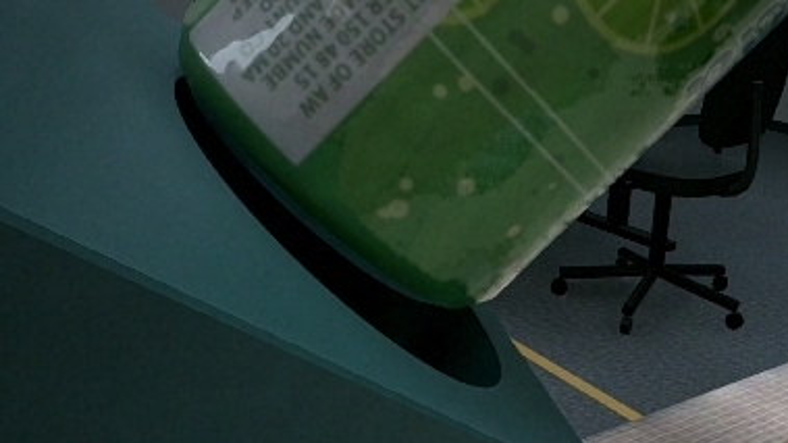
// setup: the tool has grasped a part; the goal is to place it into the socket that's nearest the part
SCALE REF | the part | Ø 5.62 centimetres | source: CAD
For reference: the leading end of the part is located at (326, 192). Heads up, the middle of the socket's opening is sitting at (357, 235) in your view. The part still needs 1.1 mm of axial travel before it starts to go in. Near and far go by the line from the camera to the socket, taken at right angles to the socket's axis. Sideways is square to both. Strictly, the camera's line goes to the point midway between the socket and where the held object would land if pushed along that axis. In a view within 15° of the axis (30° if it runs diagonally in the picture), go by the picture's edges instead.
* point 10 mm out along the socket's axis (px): (405, 190)
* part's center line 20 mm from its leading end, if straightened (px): (422, 99)
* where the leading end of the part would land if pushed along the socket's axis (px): (321, 197)

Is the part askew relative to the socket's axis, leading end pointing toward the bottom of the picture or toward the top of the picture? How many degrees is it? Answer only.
1 deg down

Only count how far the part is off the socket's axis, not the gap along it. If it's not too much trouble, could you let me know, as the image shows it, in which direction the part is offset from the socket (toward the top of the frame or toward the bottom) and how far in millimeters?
Toward the top of the frame, 7 mm

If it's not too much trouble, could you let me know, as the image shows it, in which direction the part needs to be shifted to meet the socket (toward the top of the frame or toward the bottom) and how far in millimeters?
Toward the bottom of the frame, 7 mm
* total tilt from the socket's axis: 1 deg
